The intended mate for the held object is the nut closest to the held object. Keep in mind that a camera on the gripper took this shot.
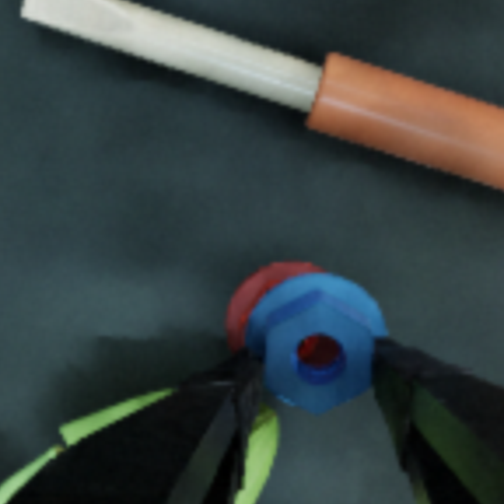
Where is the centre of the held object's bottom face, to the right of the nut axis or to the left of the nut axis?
Right
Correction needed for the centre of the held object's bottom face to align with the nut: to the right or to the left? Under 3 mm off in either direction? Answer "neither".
Left
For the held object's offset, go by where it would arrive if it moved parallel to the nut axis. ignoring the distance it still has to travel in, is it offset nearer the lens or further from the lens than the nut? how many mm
further from the lens, 1.4 mm
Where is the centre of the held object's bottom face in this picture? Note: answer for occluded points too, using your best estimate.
(315, 340)
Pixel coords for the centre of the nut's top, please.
(292, 337)
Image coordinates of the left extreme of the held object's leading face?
(246, 352)
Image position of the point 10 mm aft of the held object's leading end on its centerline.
(318, 355)
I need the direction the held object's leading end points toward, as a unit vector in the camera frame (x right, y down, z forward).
[-0.01, -0.22, 0.98]
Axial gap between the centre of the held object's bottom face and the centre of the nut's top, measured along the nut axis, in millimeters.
Can't tell exactly from this far: roughly 0 to 13 mm. A closer look would settle it.
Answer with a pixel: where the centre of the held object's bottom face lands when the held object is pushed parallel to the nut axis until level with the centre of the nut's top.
(315, 338)
